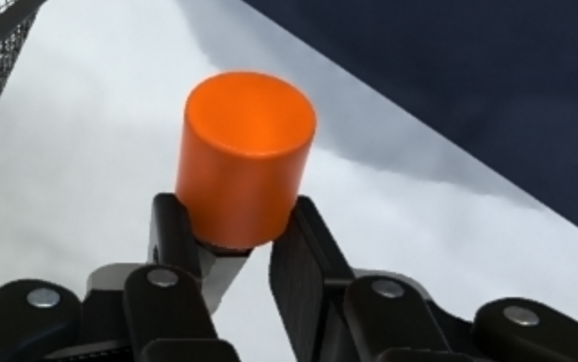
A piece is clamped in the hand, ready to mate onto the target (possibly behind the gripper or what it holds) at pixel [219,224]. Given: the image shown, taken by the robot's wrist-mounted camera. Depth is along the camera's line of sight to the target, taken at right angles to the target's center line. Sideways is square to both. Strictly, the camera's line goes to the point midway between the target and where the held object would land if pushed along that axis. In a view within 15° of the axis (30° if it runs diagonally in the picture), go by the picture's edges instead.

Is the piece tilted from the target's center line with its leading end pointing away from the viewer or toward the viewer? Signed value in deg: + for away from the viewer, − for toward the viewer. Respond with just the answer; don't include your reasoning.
9
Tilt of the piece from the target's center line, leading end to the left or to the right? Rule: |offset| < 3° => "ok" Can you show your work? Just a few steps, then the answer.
Leading end at (232, 206)
20 mm back along its center line: (245, 135)
If it were straight, that would be at (273, 136)
The difference has a component of 24.2 px to the left
At about 5.28 px/mm, that's 24.2 / 5.28 = 4.6 mm
Its upper end leans asin(4.6 / 20) = 13° that way, so its leading end points to the right
So: right
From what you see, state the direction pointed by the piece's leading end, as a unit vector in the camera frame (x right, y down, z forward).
[-0.02, 0.71, 0.71]
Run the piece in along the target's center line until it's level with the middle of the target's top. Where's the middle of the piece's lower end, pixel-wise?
(220, 225)
